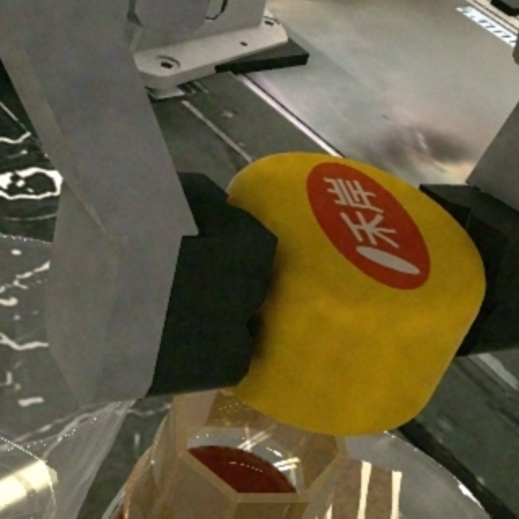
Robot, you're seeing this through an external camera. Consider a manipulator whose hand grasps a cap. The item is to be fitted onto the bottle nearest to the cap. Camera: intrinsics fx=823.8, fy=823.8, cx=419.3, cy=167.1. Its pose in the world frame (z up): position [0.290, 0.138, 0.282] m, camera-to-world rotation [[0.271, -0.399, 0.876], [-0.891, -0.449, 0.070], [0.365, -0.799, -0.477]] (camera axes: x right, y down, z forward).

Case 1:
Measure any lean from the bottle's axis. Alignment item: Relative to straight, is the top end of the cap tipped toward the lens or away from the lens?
The top end is tipped 4° away from the lens.

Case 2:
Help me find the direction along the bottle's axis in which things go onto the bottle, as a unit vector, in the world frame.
[0.00, 0.00, -1.00]

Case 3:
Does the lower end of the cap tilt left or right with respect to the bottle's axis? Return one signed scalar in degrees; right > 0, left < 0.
-1

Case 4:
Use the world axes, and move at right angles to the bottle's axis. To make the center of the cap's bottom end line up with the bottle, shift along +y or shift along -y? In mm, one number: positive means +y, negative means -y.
2.3

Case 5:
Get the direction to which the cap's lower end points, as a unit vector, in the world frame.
[-0.07, 0.01, -1.00]

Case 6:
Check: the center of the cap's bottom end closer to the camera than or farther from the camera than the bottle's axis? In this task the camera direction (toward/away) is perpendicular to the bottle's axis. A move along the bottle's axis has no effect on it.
closer

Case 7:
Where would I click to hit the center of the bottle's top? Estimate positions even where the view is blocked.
[262, 426]

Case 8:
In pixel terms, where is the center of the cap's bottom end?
[314, 334]

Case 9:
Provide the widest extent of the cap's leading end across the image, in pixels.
264 px

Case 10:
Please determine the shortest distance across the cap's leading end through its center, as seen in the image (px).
167 px

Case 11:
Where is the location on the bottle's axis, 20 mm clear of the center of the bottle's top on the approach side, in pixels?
[305, 324]

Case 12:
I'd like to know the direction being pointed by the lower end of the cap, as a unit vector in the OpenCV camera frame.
[-0.39, 0.82, 0.41]

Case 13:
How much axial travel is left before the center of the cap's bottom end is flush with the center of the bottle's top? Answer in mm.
24.6 mm

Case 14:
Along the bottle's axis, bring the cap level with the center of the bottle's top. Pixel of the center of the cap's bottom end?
[258, 464]

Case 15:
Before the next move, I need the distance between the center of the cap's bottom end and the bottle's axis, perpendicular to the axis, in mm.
6.3 mm

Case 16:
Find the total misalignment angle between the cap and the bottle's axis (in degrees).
4°
